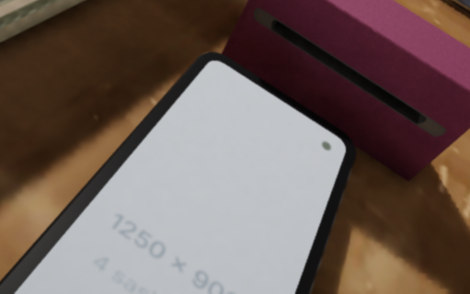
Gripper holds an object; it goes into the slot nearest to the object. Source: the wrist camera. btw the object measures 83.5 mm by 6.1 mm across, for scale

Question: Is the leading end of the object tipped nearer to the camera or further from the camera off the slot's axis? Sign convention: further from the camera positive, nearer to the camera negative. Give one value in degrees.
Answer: 7
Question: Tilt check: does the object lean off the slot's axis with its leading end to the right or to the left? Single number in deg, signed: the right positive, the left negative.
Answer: -2
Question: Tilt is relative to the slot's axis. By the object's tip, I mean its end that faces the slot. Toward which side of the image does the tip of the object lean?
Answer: Left
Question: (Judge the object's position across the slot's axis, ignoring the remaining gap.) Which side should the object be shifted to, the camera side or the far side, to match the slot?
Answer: The camera side, 14.7 mm.
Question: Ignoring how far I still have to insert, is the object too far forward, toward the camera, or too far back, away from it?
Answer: It's too far back.
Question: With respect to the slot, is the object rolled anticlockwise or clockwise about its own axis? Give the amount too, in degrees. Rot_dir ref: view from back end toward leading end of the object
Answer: 0°
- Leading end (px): (281, 95)
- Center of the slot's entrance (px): (346, 71)
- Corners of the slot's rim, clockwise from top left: (274, 18), (428, 118), (420, 126), (269, 27)
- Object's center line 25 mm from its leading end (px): (262, 128)
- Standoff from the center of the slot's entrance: 20.7 mm
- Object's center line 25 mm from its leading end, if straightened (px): (259, 132)
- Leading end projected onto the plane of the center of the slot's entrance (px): (298, 69)
